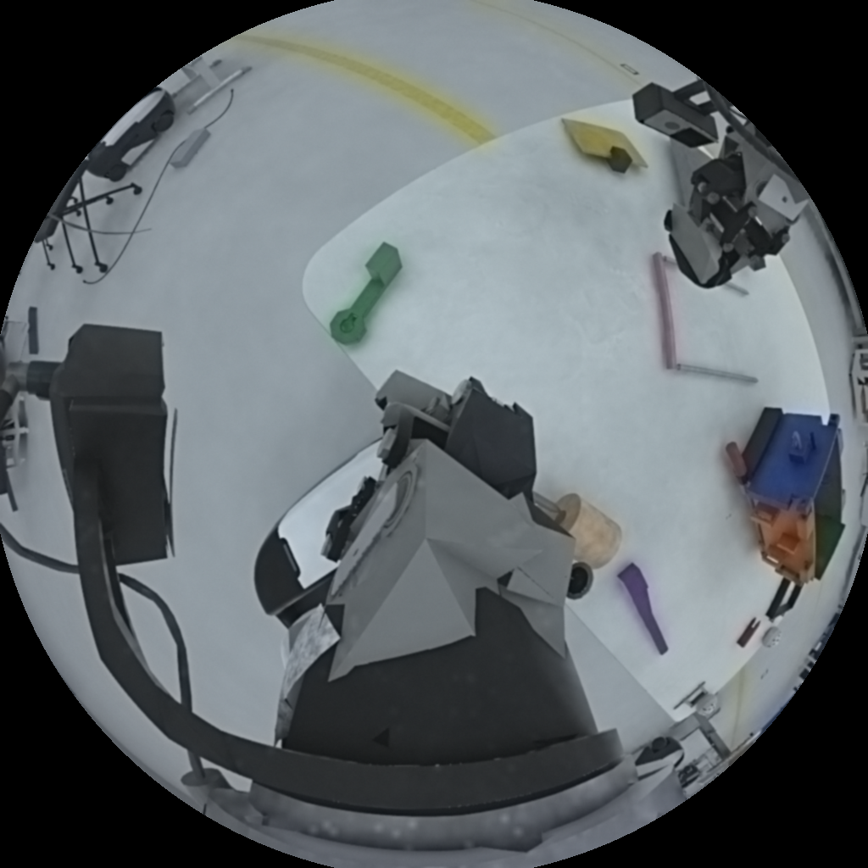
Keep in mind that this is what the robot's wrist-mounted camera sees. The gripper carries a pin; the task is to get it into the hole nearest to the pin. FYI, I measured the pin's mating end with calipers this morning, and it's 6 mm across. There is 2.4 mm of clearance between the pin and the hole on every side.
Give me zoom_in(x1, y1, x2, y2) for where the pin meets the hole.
zoom_in(510, 470, 610, 570)
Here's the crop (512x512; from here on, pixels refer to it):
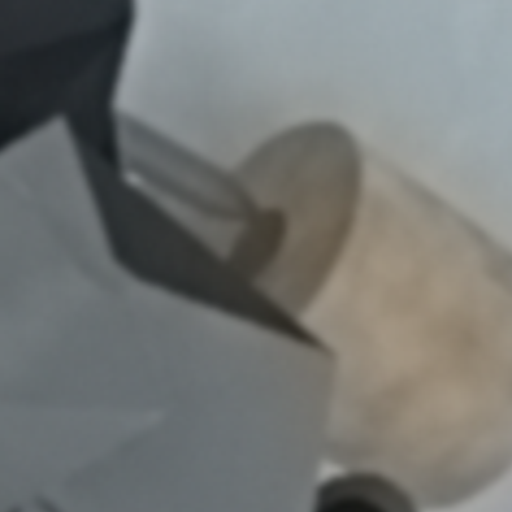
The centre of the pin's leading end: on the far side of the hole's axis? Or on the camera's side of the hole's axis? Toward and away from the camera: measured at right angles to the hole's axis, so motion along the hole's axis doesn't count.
Camera's side
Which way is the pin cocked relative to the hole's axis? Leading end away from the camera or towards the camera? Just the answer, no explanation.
Away
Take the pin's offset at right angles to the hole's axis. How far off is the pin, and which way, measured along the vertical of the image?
3.0 mm toward the top
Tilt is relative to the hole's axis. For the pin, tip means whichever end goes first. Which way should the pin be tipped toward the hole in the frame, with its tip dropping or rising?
dropping
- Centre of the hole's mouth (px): [256, 246]
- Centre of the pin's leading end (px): [257, 217]
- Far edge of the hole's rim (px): [238, 233]
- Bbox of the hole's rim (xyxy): [226, 207, 287, 285]
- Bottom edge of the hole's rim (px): [231, 282]
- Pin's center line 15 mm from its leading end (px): [169, 166]
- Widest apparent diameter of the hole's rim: 88 px
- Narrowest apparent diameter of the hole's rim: 44 px
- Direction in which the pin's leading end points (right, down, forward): [0.85, 0.50, 0.16]
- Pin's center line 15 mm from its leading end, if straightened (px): [167, 156]
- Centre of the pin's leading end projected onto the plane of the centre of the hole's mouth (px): [276, 229]
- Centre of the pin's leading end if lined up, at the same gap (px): [237, 233]
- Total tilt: 7°
